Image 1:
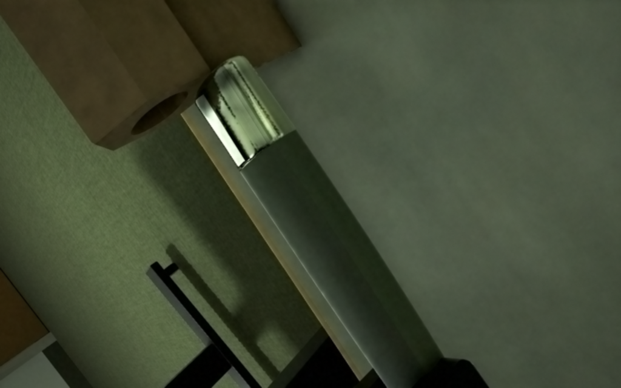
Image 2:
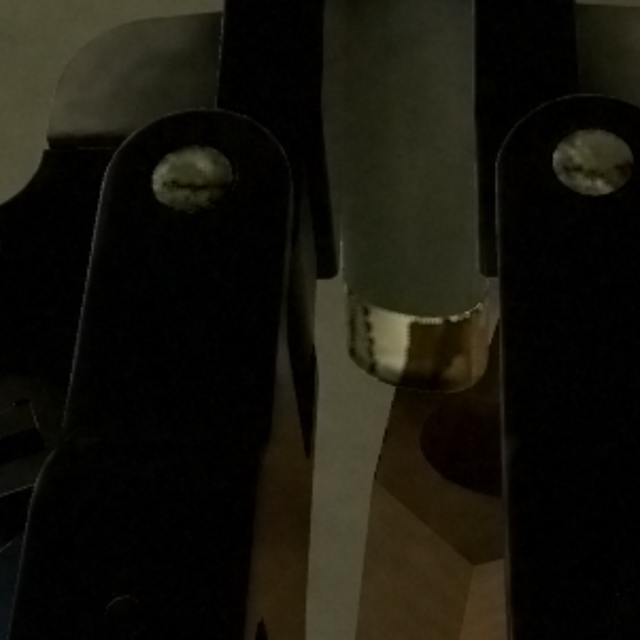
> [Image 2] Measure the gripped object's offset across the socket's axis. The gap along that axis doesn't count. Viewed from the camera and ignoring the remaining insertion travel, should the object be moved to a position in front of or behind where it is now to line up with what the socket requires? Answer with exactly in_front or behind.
in_front
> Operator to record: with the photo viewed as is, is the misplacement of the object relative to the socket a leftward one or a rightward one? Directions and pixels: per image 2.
Leftward
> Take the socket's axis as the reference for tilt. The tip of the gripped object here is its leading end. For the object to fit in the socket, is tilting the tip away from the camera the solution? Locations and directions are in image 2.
No
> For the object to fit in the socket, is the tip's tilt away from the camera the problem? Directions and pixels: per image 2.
Yes
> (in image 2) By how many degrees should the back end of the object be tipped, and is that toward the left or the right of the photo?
4°, toward the right.
